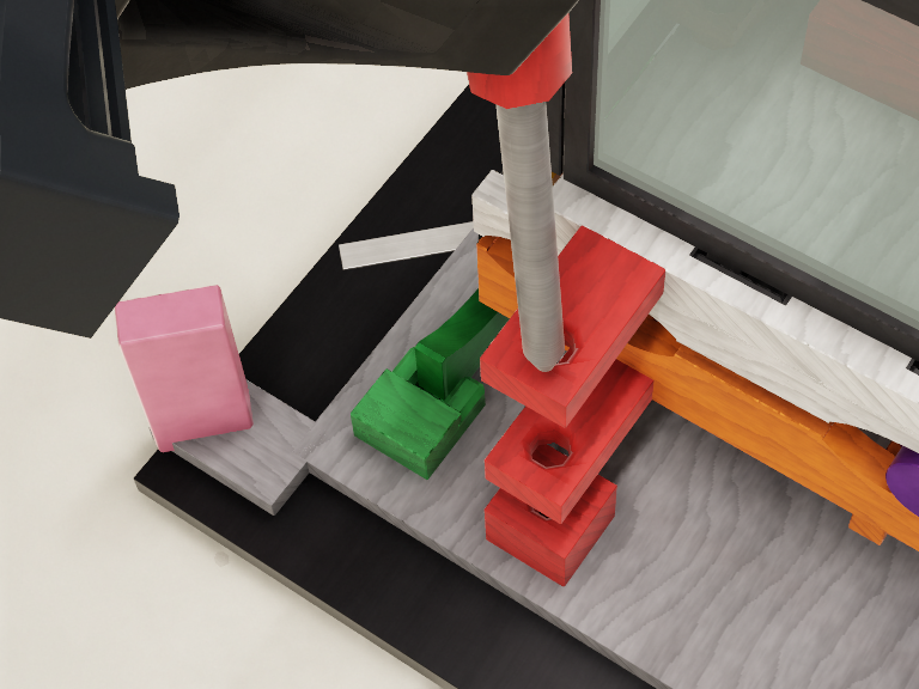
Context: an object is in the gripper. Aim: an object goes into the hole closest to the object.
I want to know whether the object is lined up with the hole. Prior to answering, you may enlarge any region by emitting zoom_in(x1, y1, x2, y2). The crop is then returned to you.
zoom_in(410, 260, 630, 480)
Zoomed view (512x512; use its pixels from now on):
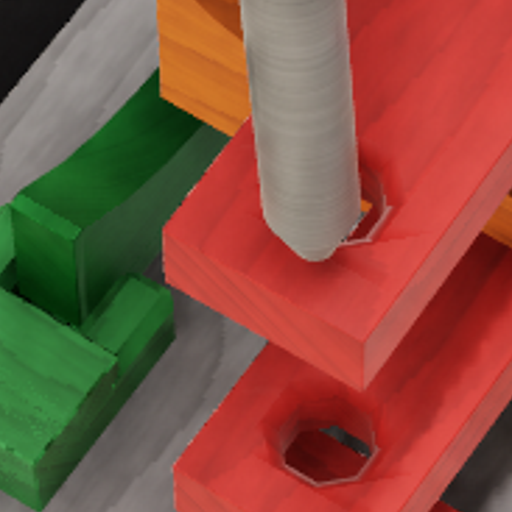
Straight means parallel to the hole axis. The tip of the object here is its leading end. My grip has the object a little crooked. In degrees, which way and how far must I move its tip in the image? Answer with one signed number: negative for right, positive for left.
3°
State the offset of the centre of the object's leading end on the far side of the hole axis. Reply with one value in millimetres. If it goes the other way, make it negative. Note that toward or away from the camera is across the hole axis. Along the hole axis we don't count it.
-6.6
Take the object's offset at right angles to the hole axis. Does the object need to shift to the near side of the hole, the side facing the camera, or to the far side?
far
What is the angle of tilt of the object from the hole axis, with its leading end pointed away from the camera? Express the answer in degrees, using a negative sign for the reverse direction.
-4
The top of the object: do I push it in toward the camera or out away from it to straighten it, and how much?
In toward the camera, 4 degrees
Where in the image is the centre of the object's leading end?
[315, 246]
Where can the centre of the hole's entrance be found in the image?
[333, 189]
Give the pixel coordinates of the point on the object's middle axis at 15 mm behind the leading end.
[305, 141]
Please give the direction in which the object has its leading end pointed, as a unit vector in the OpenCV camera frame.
[0.09, 0.57, 0.82]
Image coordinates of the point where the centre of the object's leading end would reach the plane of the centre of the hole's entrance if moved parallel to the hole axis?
[315, 258]
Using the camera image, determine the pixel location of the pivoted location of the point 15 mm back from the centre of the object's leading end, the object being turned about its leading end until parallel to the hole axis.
[315, 152]
